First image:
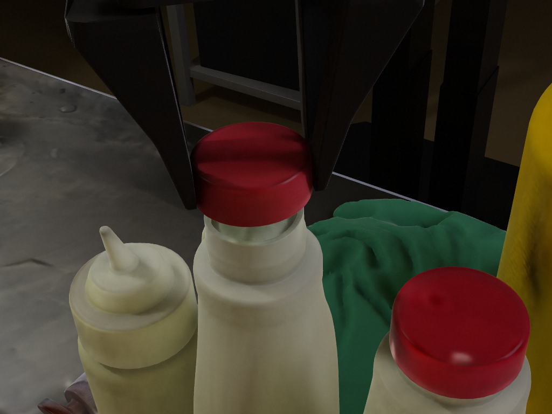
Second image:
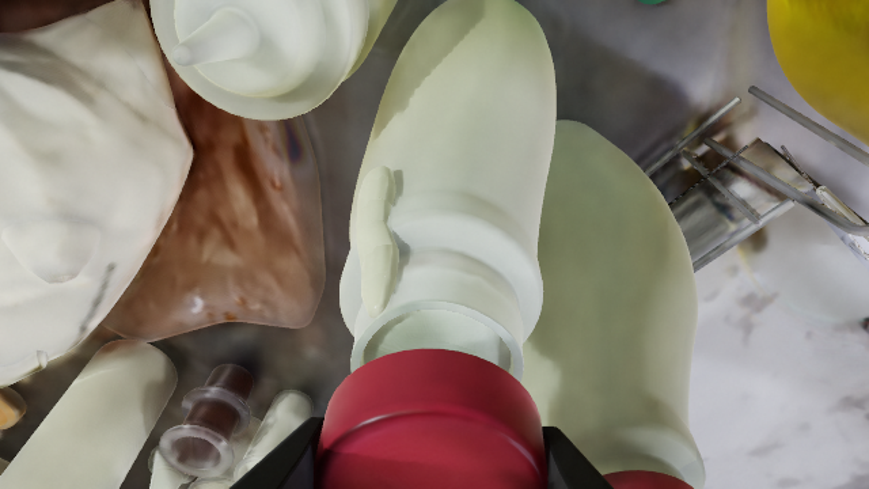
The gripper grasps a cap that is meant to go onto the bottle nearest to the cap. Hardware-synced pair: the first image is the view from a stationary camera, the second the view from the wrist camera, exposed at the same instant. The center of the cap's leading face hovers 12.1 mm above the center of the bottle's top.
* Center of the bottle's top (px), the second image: (433, 370)
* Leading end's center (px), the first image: (252, 188)
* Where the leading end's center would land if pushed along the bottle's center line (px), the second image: (435, 383)
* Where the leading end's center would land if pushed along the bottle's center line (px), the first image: (254, 216)
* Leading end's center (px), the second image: (432, 432)
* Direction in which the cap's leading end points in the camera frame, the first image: [0.05, 0.78, 0.63]
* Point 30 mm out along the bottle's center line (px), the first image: (245, 136)

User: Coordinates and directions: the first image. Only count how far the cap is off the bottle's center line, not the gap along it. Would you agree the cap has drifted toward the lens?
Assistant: Yes

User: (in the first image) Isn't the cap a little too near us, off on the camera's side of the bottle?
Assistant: Yes
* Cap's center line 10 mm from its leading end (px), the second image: (430, 479)
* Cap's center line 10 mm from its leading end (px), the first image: (250, 162)
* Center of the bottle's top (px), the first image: (252, 209)
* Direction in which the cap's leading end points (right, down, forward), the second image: [0.04, -0.49, 0.87]

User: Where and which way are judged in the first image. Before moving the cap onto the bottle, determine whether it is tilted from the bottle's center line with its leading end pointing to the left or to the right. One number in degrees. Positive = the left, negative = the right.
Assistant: -0.1

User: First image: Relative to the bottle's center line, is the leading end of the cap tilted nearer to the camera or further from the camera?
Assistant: Nearer
